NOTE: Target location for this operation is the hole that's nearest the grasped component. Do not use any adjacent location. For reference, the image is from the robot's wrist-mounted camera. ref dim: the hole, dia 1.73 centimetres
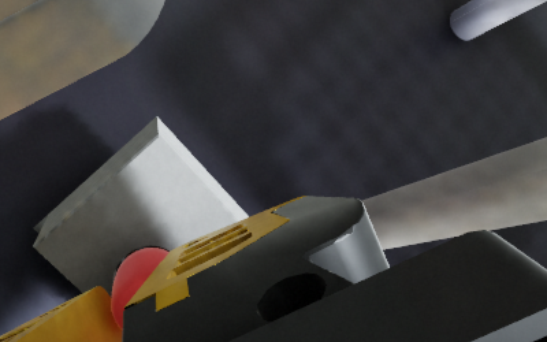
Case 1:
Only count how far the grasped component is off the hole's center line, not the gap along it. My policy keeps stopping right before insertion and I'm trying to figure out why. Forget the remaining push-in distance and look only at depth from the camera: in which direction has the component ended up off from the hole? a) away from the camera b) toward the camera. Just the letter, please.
b
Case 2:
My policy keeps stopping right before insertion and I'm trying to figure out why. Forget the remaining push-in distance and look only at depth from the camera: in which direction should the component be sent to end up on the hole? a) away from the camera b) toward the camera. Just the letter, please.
a
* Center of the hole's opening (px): x=150, y=280
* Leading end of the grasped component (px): x=152, y=281
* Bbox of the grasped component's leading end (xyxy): [115, 246, 189, 315]
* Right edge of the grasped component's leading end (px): x=189, y=281
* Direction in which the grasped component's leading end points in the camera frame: [-0.01, -0.23, 0.97]
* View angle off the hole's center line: 25 deg
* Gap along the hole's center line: 10 mm
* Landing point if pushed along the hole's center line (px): x=152, y=263
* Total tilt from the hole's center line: 4 deg
